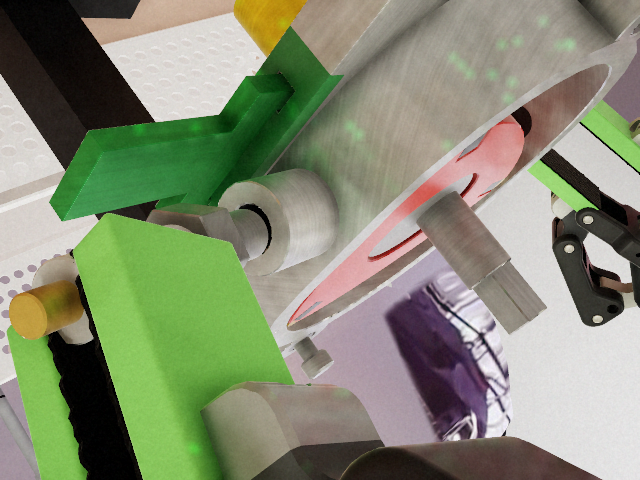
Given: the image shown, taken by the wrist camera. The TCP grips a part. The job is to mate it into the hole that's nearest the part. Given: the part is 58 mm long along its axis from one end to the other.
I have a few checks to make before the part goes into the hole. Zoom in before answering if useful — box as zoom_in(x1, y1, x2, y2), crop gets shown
zoom_in(180, 160, 340, 320)
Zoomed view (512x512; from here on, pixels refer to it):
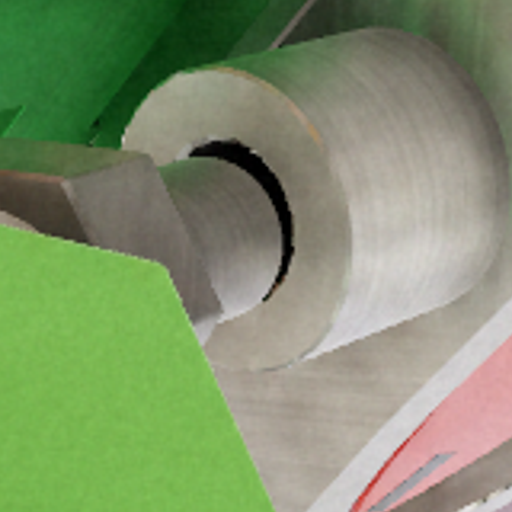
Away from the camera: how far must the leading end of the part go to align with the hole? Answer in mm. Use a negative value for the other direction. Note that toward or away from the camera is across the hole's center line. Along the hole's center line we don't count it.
+4
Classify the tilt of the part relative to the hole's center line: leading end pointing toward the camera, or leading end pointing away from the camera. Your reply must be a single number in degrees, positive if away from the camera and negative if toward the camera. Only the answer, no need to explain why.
+15
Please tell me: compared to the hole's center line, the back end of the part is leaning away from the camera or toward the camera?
toward
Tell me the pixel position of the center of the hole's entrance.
(227, 221)
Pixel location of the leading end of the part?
(211, 236)
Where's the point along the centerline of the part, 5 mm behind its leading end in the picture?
(172, 251)
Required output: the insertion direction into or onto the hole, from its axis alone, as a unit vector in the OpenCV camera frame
[0.60, -0.20, 0.78]
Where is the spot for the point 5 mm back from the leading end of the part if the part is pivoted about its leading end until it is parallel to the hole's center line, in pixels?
(154, 253)
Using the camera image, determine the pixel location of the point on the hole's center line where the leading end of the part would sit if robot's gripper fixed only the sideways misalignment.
(168, 238)
